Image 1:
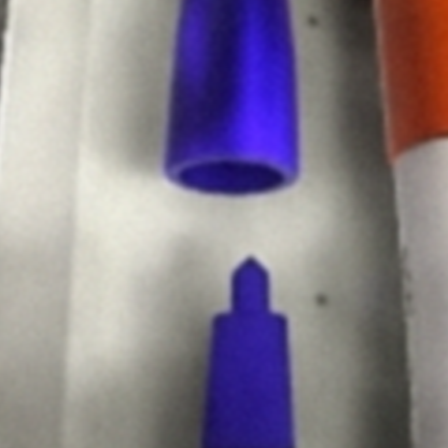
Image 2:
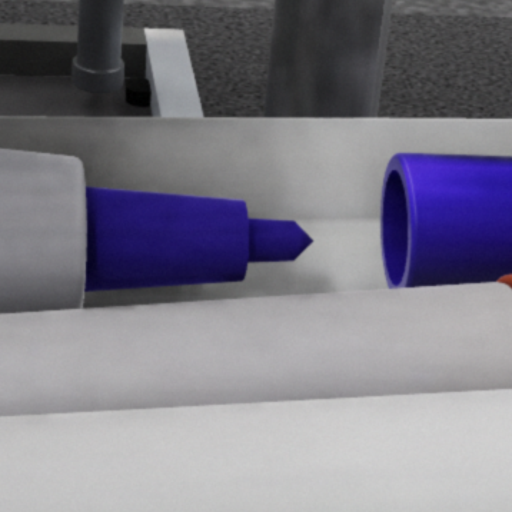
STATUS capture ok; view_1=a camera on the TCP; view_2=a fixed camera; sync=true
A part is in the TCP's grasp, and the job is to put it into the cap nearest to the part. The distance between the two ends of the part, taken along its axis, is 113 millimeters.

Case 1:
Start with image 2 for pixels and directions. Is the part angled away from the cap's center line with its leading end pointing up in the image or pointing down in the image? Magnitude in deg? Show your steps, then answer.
Leading end at [314, 240]
20 mm back along its center line: [103, 239]
If it were straight, that would be at [102, 245]
The difference has a component of 6.0 px up in the image
At about 10.55 px/mm, that's 6.0 / 10.55 = 0.6 mm
Its tail end leans asin(0.6 / 20) = 2° that way, so its leading end points down in the image
So: Down, 2°
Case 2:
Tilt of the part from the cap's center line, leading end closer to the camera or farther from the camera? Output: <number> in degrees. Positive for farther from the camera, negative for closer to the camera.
1
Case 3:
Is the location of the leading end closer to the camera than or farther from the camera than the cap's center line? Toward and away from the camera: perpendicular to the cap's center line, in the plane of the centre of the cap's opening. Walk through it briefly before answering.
Image 2: leading end at [314, 240], cap at [394, 227]
Image 1: leading end at [250, 254], cap at [231, 177]
Let g be the gap along the axis, d the offset away from image 2's camera, and s the offset downward in image 2
s ≈ 1.2 mm
In image 2 it looks 8.0 mm out along the axis: 0.98 g + 0.22 d = 8.0
In image 1 it looks 2.3 mm across the axis (right is positive): -0.93 d + 0.36 s = 2.3
Solving: g = 8.6 mm, d = -2.0 mm
So: Closer
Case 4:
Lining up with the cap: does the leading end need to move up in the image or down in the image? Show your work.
Leading end at [314, 240], cap at [394, 227]
Gap along the axis ≈ 8.6 mm
Pushed straight in, it lands at [399, 239]
Its miss has a component of 11.4 px down in the image
Scale that way ≈ 9.86 px/mm
Offset = 11.4 / 9.86 = 1.2 mm
So: Up
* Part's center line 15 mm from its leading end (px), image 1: [249, 392]
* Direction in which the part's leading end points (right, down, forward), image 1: [0.03, -0.95, 0.32]
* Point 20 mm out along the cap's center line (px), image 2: [193, 231]
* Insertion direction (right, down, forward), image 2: [0.93, -0.02, 0.35]
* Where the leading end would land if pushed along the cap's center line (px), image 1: [252, 179]
